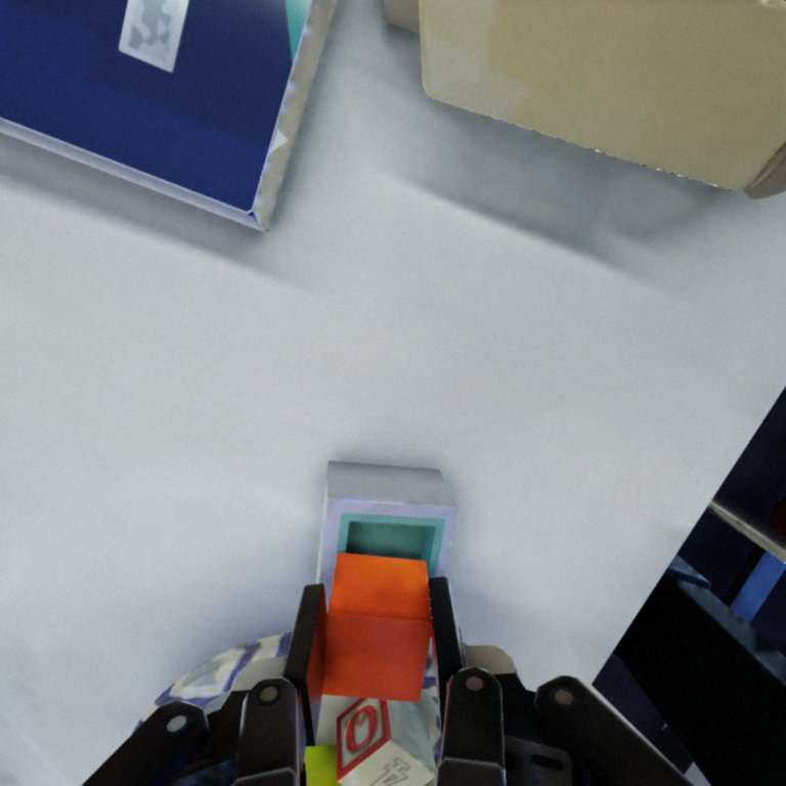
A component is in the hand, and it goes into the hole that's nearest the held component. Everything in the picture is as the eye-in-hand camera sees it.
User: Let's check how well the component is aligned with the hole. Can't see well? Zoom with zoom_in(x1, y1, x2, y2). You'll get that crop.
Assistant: zoom_in(280, 460, 520, 700)
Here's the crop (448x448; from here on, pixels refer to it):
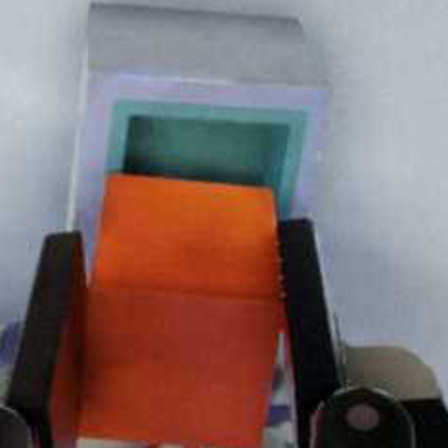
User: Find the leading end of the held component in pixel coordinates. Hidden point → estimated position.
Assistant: [180, 246]
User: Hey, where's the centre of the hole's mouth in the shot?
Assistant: [200, 190]
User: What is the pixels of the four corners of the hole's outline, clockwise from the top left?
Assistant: [128, 114], [290, 124], [267, 260], [111, 254]
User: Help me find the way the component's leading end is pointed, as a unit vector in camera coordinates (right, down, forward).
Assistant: [-0.01, -0.28, 0.96]
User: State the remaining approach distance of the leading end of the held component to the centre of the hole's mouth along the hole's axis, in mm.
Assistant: 7.7 mm
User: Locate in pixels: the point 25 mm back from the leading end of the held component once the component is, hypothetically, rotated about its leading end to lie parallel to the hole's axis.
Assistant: [193, 348]
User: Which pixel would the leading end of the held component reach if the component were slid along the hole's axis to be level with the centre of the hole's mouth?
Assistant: [177, 221]
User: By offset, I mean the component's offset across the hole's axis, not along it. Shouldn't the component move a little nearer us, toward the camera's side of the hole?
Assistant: Yes
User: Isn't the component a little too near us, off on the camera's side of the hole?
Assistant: No
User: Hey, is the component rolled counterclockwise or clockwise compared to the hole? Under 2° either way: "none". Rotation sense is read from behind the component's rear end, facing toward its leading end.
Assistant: none
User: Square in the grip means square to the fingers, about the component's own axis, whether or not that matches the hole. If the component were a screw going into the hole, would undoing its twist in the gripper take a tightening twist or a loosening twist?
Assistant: It would take a loosening twist of 10 degrees.
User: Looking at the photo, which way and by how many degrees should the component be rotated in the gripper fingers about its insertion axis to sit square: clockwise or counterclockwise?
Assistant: counterclockwise, 10°
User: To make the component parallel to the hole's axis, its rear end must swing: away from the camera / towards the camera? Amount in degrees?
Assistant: 0°
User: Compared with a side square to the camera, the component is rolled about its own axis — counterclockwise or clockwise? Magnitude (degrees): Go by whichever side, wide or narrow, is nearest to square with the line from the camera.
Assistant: clockwise, 5°
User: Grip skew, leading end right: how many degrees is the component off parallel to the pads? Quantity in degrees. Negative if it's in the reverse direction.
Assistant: 0
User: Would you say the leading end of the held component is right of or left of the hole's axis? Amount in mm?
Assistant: left, 5.2 mm
